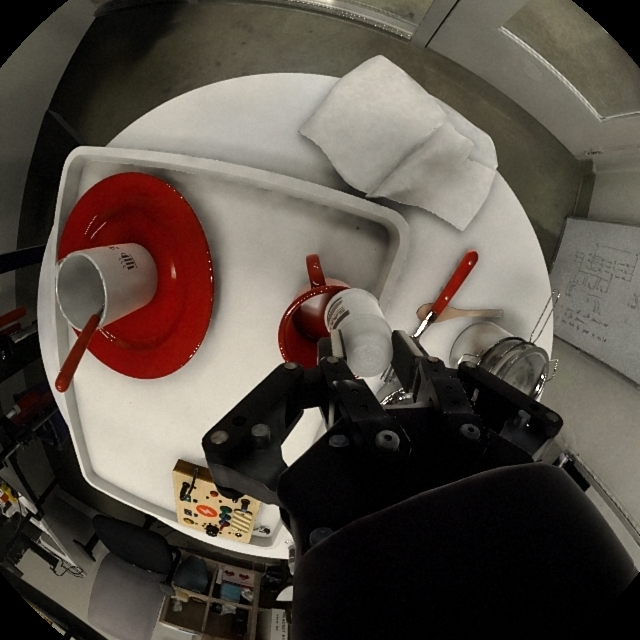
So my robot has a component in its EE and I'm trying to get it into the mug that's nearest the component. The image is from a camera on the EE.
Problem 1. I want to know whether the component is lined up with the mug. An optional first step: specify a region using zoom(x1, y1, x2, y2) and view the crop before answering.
zoom(180, 180, 450, 450)
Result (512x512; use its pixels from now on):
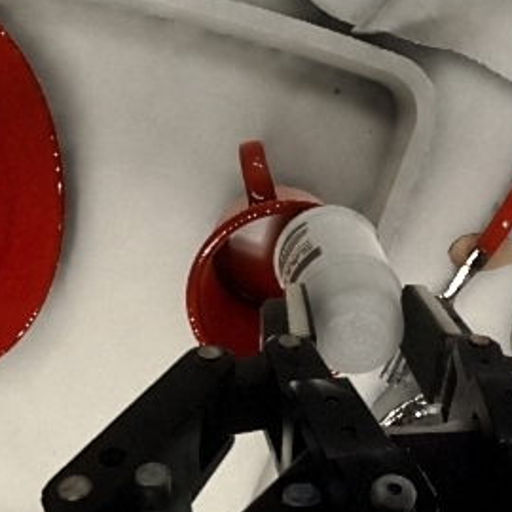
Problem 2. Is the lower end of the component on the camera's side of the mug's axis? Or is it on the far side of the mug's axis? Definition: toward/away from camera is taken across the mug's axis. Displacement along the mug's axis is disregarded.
Camera's side
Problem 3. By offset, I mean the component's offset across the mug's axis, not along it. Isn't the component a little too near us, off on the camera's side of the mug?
Yes
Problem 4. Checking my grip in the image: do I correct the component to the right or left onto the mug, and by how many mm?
Left, 21.5 mm
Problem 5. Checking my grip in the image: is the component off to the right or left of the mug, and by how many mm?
Right, 21.5 mm
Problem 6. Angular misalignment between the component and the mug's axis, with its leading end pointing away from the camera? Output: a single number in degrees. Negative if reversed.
-3
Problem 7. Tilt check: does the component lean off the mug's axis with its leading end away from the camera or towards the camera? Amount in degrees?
Towards, 3°
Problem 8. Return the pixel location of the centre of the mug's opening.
(289, 303)
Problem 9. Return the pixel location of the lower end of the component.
(328, 258)
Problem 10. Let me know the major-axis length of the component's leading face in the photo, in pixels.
109 px
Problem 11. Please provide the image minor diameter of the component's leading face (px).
101 px
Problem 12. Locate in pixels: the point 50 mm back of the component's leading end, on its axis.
(349, 310)
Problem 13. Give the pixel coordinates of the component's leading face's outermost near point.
(314, 207)
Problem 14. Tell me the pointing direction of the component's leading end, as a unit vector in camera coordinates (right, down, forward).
[-0.03, -0.35, 0.93]
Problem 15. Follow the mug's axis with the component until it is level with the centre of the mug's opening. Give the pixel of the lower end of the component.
(325, 252)
